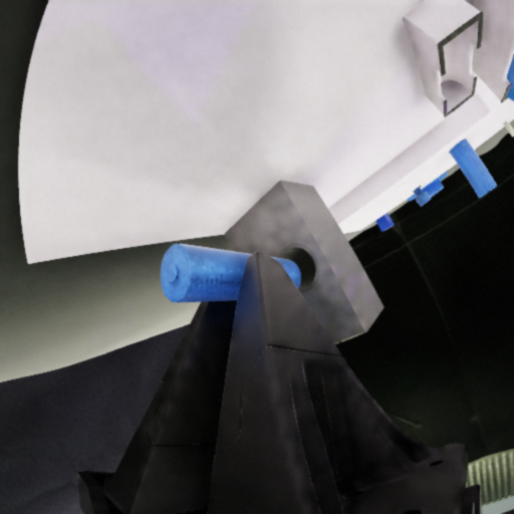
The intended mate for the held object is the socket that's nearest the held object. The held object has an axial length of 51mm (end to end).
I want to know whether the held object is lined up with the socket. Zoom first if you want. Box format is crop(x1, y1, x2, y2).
crop(150, 180, 360, 390)
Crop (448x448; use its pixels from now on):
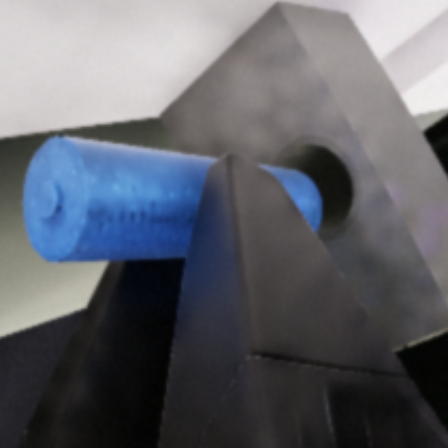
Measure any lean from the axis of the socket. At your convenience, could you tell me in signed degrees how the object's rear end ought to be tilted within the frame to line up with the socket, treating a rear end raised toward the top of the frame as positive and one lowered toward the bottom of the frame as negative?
-12°
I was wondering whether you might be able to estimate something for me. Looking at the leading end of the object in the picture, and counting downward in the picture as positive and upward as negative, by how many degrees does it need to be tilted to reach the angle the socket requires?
-12°
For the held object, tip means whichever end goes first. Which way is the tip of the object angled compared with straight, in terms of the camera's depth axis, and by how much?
Away from the camera, 5°
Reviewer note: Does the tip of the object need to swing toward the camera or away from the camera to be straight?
The tip needs to swing 5° toward the camera.
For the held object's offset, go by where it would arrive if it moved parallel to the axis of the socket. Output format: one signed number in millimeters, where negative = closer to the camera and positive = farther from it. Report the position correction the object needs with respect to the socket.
-4
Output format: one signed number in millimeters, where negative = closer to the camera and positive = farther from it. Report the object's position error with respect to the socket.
4
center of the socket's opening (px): [313, 189]
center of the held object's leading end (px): [289, 210]
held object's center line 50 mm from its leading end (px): [50, 199]
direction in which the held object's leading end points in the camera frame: [0.63, 0.09, 0.77]
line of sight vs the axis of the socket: 33°
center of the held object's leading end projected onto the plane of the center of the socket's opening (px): [299, 206]
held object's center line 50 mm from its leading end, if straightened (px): [53, 296]
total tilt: 13°
